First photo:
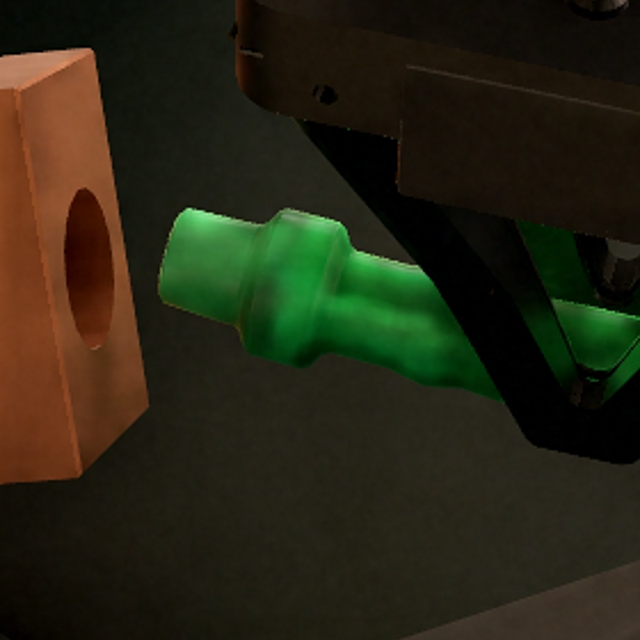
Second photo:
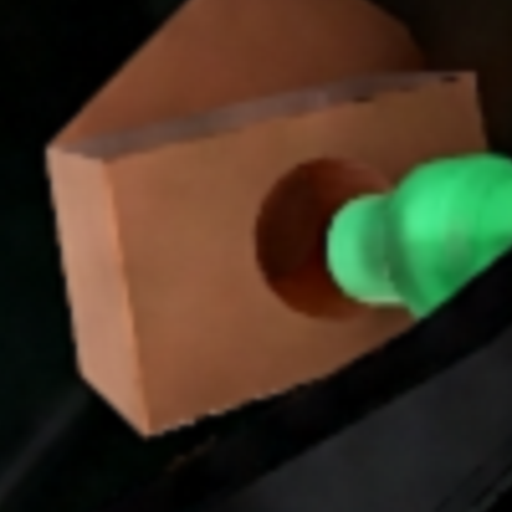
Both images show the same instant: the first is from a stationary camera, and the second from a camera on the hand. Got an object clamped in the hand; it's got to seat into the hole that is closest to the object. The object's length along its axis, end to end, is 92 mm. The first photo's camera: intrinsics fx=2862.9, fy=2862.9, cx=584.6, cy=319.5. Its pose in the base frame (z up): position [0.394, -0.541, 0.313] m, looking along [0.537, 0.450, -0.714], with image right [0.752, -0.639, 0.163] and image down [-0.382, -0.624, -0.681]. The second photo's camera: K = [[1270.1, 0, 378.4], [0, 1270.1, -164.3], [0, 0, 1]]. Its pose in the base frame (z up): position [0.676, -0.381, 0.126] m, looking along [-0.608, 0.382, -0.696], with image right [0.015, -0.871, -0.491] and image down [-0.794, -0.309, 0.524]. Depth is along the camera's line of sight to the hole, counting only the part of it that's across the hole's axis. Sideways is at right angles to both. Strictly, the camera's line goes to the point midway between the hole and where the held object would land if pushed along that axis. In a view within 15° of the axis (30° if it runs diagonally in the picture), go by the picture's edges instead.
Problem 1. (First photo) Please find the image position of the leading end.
(170, 254)
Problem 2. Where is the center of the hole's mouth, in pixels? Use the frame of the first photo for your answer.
(89, 268)
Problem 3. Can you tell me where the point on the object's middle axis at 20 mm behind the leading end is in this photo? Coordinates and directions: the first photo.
(323, 295)
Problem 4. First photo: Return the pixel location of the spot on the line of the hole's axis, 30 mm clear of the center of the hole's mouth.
(319, 249)
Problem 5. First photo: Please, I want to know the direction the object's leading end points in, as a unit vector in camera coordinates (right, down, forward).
[-0.97, -0.26, 0.02]
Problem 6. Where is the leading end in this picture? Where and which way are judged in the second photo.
(364, 249)
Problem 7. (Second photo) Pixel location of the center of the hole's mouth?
(335, 238)
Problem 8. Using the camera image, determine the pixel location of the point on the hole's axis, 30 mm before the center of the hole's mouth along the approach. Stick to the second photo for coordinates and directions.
(452, 271)
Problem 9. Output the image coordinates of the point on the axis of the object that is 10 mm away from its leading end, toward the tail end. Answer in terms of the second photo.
(429, 247)
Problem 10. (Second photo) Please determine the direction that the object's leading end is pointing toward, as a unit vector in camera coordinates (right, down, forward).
[-0.70, 0.25, 0.67]
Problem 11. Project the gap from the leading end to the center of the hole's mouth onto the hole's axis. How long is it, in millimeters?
10.8 mm
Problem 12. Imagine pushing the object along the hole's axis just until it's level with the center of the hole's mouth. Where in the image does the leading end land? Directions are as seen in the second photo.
(328, 239)
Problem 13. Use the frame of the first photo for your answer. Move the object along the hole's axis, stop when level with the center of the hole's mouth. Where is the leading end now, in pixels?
(89, 261)
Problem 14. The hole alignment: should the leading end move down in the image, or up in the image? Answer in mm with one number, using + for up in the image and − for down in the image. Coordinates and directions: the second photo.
0.3
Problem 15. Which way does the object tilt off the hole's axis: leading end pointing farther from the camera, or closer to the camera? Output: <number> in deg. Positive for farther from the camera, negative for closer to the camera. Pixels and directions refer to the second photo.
-17
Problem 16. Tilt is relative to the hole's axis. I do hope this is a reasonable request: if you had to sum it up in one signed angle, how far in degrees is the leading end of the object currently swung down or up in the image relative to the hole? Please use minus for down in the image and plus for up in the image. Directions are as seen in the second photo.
-12°
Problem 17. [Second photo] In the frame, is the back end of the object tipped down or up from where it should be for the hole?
up
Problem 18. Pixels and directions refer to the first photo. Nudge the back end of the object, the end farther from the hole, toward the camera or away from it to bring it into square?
Toward the camera
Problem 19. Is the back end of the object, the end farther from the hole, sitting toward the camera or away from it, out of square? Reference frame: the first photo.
Away from it
